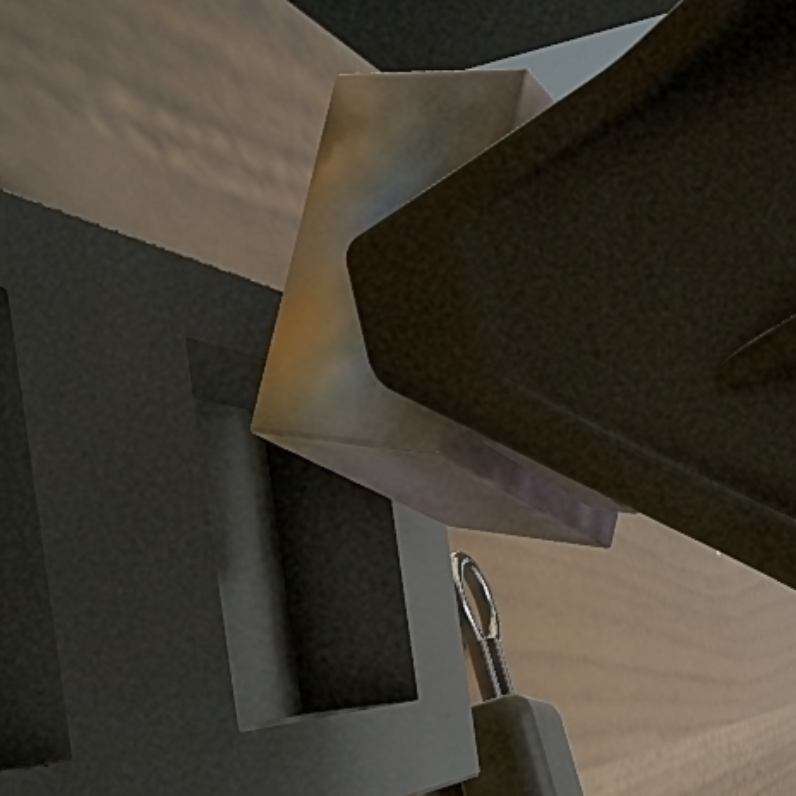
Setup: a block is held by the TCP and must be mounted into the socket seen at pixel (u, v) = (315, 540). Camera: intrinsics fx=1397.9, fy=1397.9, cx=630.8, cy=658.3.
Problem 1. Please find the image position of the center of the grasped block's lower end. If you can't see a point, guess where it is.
(397, 322)
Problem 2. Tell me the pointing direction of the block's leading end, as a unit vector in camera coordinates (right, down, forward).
[-0.89, -0.16, 0.43]
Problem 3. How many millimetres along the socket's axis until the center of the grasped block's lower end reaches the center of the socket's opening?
10.6 mm
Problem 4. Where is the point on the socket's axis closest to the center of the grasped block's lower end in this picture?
(415, 523)
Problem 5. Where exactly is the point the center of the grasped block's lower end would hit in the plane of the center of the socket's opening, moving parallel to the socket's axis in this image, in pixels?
(299, 343)
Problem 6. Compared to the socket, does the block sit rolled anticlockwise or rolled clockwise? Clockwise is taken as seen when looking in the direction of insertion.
Clockwise
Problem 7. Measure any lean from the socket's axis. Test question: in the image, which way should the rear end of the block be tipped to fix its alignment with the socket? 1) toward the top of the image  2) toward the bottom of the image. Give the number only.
1
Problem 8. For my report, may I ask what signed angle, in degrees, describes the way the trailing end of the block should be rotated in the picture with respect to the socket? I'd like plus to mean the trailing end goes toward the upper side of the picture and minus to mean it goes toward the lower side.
+14°
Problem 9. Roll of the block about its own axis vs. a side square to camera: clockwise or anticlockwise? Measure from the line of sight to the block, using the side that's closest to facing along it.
Clockwise
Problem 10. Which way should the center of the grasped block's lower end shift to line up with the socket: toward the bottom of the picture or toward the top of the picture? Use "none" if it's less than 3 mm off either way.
Down
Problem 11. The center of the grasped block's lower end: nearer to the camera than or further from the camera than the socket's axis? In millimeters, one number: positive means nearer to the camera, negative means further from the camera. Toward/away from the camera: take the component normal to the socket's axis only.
-5.5
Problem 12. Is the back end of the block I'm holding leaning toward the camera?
Yes.
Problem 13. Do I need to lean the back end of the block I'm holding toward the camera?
No.
